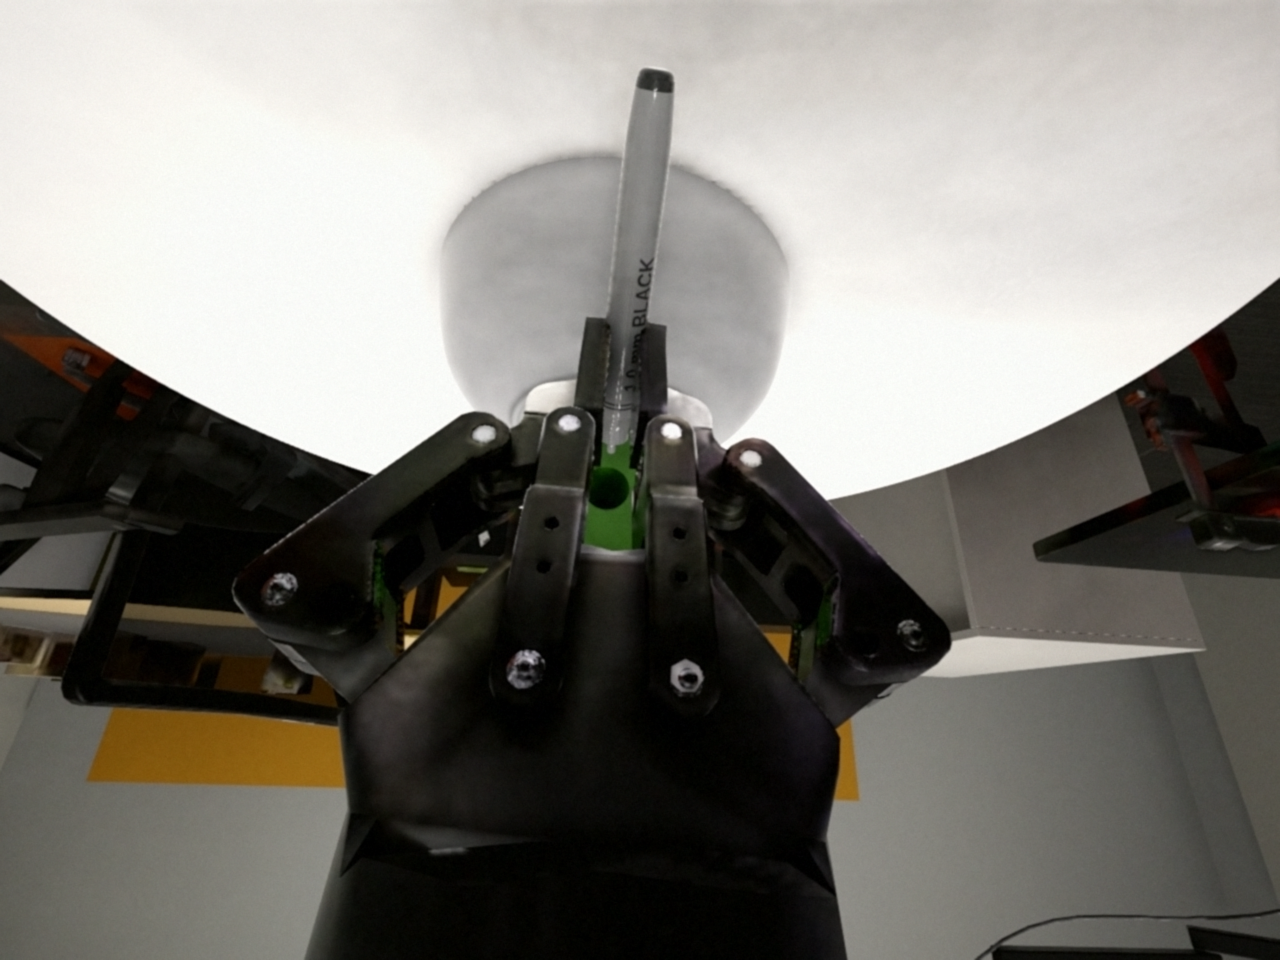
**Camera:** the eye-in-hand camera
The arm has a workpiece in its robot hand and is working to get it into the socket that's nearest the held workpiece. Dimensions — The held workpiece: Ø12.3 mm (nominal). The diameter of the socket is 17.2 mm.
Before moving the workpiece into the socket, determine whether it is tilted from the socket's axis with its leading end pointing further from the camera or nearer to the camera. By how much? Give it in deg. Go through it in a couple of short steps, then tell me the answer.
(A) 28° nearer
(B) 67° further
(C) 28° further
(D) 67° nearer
If it were straight, the workpiece would be seen about 26° from end-on
It's seen about 54° from end-on
Its rear end leans 54 - 26 = 28° further from the camera, so its leading end points nearer to the camera
So: A
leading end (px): (610, 452)
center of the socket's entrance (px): (606, 488)
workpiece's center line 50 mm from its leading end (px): (628, 305)
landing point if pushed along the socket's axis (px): (606, 487)
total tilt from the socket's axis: 28°
